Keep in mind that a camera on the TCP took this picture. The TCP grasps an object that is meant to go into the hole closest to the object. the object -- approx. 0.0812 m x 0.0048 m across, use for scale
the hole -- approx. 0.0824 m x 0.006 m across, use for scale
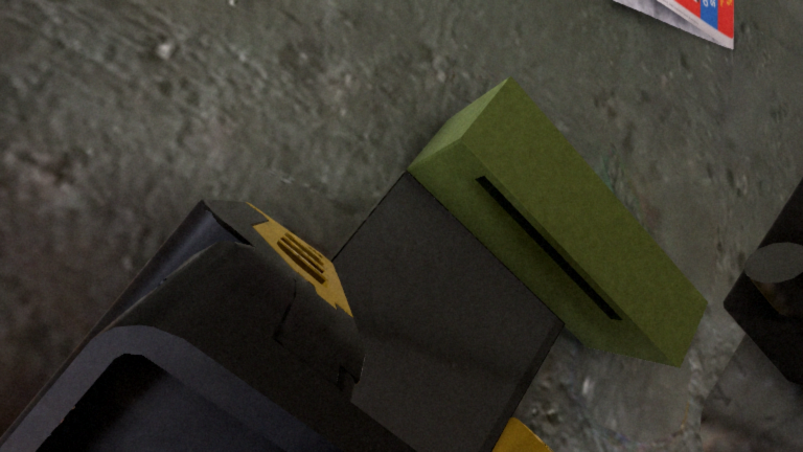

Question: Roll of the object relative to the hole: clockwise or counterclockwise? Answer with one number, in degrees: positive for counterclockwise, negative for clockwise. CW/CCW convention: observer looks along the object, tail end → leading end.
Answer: -1
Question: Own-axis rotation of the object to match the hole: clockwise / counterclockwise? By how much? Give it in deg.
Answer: 1° counterclockwise
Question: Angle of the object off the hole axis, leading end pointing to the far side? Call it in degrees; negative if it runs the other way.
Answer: -1
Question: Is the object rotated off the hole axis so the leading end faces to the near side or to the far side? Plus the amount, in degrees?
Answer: 1° to the near side
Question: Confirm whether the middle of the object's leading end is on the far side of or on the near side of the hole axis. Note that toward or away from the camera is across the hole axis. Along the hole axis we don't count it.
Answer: Near side
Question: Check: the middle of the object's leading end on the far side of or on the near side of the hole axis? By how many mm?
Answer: 13.1 mm to the near side
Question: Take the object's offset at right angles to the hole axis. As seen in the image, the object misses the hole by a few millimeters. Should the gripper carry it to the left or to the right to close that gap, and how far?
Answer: To the right, 19.1 mm
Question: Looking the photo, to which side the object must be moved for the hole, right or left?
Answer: Right
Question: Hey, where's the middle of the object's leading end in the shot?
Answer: [487, 251]
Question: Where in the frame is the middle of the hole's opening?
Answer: [552, 252]
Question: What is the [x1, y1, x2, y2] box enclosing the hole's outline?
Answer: [474, 175, 623, 320]
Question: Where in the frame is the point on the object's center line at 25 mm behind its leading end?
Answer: [447, 310]
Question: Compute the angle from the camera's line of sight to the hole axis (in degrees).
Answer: 63
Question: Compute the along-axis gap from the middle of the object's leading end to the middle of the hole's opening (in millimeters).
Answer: 19.3
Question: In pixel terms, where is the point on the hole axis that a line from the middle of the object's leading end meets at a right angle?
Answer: [527, 293]
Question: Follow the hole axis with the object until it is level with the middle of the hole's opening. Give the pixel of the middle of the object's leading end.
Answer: [515, 211]
